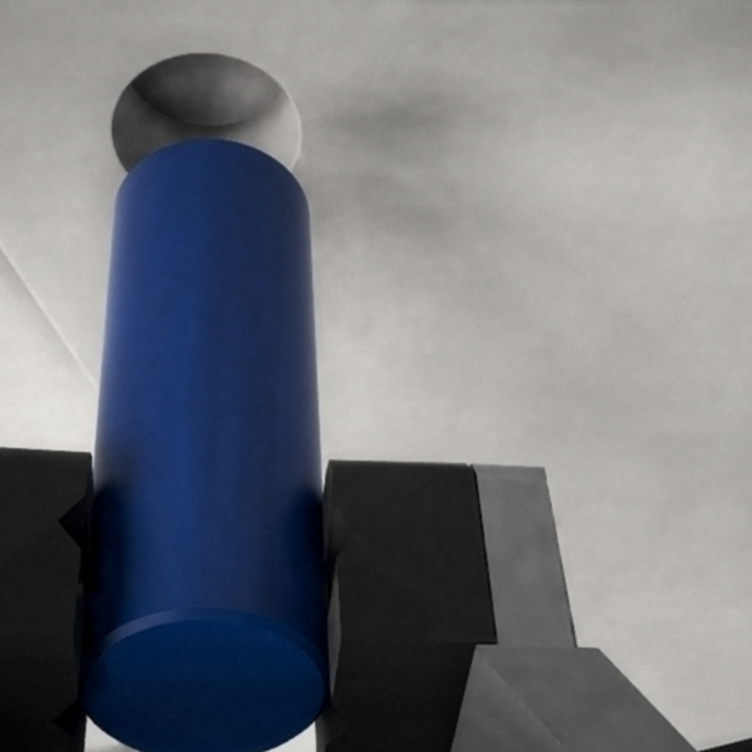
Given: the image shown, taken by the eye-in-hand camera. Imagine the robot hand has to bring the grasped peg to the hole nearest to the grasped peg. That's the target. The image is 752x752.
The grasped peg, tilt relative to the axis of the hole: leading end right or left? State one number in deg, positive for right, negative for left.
0

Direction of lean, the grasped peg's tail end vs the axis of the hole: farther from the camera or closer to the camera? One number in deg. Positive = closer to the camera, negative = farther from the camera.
0

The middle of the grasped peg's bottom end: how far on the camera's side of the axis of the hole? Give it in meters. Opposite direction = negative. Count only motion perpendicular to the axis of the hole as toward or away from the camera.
+0.003

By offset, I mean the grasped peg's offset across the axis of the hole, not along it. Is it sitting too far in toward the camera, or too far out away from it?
Too far in toward the camera

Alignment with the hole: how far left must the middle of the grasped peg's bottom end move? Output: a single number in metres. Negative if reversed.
+0.001
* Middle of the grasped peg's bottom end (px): (212, 216)
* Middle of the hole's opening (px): (206, 135)
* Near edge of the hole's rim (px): (207, 54)
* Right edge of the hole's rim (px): (300, 138)
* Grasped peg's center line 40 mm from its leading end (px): (206, 585)
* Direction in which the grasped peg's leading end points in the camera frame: [-0.08, -0.73, 0.68]

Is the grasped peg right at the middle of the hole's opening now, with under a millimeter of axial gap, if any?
No
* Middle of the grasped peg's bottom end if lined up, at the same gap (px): (206, 247)
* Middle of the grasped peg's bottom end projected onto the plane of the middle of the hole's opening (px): (212, 104)
